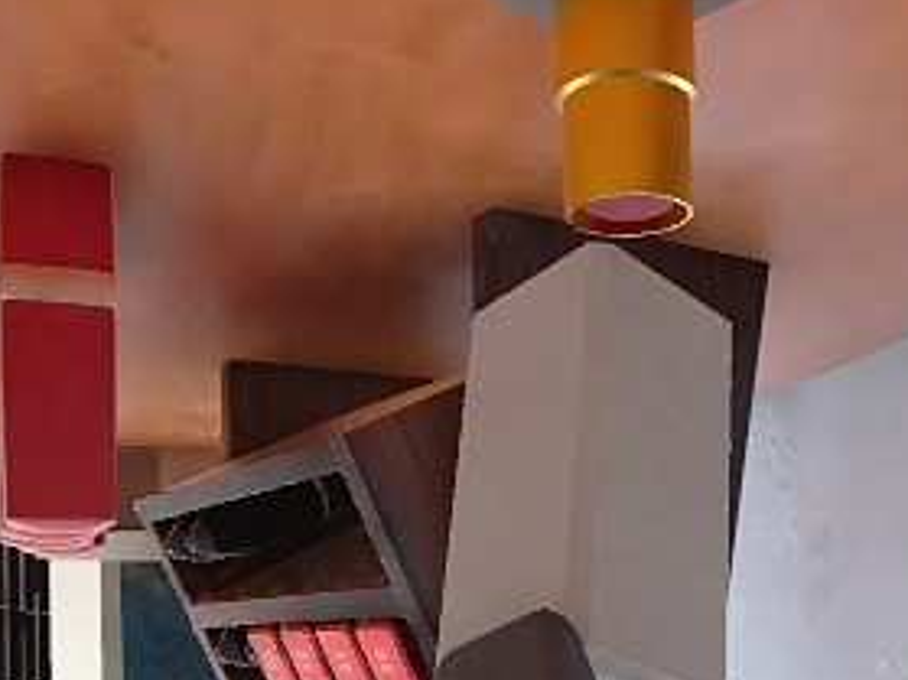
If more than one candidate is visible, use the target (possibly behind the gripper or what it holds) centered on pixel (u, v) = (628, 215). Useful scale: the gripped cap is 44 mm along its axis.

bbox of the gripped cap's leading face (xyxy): [464, 235, 741, 398]
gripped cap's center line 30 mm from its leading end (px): [586, 576]
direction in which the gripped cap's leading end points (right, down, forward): [0.06, -0.92, 0.39]
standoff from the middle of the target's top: 9.0 mm
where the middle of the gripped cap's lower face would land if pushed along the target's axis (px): [599, 243]
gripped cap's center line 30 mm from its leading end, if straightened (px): [610, 599]
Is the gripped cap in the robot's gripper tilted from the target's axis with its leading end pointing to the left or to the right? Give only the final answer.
right
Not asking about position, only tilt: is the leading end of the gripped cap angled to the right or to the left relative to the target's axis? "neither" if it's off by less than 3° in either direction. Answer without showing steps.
right
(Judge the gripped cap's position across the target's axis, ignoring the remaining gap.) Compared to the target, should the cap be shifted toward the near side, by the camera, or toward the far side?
Toward the near side, 8.9 mm.
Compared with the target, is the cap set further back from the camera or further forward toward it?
Further back
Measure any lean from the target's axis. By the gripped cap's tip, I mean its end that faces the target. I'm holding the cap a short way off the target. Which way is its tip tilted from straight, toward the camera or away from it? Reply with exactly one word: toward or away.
away
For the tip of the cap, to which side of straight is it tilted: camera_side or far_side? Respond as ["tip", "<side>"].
["tip", "far_side"]
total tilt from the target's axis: 22°
